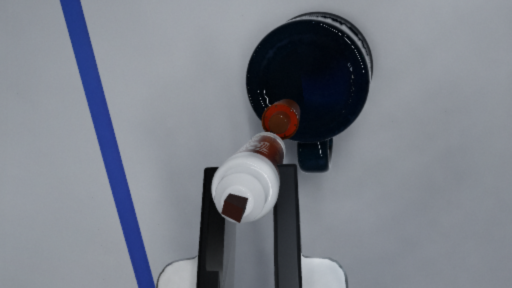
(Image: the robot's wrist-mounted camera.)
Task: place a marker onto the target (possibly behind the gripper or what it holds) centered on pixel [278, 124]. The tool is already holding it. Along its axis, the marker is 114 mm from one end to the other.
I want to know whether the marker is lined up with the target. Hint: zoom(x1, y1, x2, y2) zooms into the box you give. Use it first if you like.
zoom(200, 80, 320, 200)
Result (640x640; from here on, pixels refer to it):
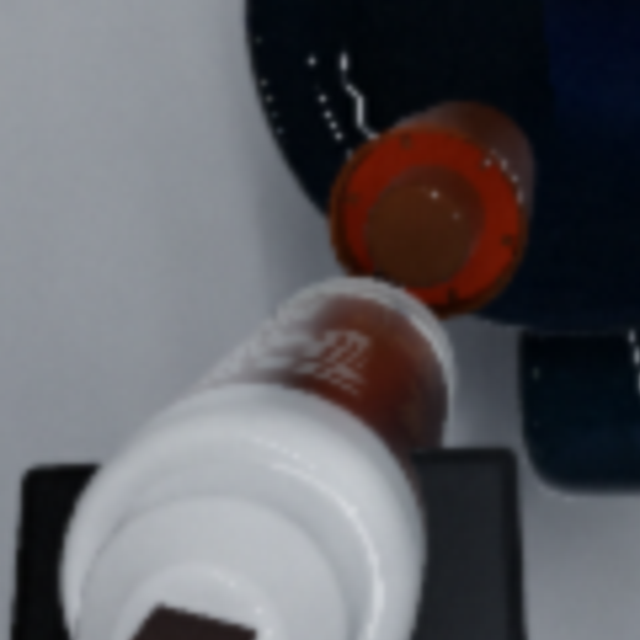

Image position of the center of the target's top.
[416, 238]

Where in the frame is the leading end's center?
[353, 379]

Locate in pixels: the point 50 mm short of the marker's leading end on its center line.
[306, 462]

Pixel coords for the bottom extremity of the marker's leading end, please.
[351, 480]

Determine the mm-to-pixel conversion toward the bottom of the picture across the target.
10.5

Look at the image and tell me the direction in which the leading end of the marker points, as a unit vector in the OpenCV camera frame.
[0.09, -0.09, 0.99]

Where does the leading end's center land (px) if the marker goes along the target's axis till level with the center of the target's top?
[386, 329]

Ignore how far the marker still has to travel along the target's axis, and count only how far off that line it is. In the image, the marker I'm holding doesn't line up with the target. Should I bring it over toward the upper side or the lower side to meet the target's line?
upper

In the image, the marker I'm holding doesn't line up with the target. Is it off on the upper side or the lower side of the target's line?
lower

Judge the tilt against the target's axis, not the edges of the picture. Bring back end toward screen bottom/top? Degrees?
Toward screen bottom, 12°

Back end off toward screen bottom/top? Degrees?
Toward screen top, 12°

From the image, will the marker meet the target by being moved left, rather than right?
No

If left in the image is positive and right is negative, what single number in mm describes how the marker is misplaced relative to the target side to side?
+2.7 mm
